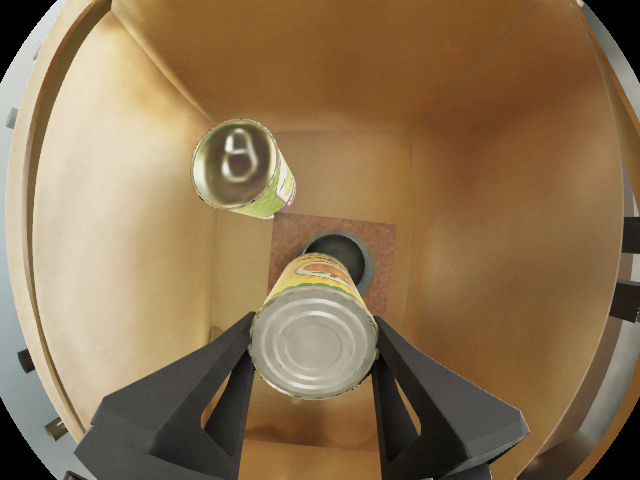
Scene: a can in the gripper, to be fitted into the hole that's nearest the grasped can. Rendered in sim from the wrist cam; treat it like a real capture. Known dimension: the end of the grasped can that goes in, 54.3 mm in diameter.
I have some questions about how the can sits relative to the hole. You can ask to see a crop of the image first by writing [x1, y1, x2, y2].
[230, 220, 400, 390]
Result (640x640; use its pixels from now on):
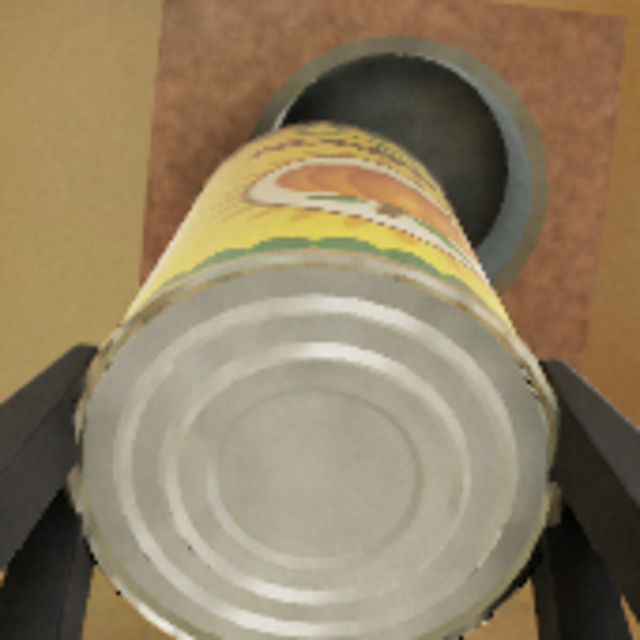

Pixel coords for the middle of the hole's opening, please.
(395,190)

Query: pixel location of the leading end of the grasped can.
(322,257)

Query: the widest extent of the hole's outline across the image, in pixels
274

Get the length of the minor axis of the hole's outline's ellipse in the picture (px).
267

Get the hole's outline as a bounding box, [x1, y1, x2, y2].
[258, 53, 531, 322]

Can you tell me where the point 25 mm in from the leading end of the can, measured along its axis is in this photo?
(320,299)

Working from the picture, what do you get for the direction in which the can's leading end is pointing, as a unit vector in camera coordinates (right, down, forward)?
[-0.01, -0.10, 1.00]

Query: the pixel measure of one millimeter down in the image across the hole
4.9

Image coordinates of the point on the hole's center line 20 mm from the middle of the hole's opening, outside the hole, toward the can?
(401,206)

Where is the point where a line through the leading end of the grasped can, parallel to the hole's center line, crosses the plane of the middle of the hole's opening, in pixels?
(323,249)

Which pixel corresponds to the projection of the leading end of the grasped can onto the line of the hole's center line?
(397,196)

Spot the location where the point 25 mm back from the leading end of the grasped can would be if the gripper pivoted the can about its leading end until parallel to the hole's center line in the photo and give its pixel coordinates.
(317,289)

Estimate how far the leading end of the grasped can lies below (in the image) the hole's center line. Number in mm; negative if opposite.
12.3

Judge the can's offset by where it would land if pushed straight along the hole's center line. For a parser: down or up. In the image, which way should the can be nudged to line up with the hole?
up

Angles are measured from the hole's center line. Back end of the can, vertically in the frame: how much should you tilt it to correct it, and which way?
4°, up

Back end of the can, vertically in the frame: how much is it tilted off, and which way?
4°, down

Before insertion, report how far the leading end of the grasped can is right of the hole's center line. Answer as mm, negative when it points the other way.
-14.7

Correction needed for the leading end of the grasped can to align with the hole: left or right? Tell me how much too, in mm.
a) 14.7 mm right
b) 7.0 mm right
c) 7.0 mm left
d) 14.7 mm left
a

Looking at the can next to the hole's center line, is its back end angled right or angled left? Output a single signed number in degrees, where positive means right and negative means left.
1
